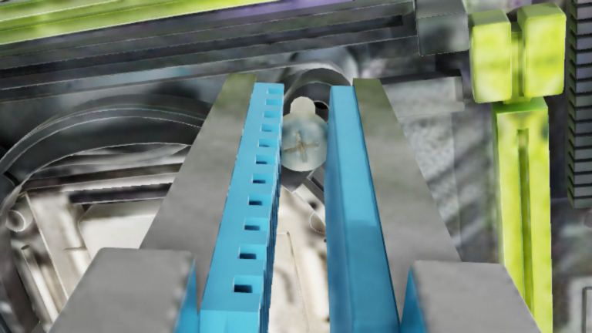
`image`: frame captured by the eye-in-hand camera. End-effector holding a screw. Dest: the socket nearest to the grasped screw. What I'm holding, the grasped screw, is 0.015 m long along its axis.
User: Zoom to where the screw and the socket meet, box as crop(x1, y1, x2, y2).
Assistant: crop(240, 40, 390, 190)
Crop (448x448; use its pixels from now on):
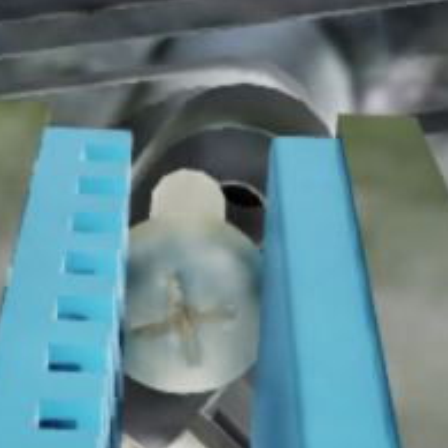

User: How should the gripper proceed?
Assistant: Tilt the screw's tail end 7° left and 3° to the far side, pivoting on its leading end. Move the screw 2.7 mm right and 3.6 mm to the far side. Then slide it straight in.

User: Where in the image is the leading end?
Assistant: [187, 201]

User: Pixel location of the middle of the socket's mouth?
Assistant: [233, 219]

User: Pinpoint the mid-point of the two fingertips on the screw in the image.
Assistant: [184, 286]

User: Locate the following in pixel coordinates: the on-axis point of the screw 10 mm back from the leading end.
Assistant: [185, 276]

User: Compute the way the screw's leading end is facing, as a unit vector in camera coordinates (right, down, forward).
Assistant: [0.02, -0.44, 0.90]

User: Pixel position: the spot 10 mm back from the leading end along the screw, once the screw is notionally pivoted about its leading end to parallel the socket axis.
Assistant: [157, 277]

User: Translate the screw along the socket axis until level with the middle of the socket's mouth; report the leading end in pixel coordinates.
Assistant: [209, 148]
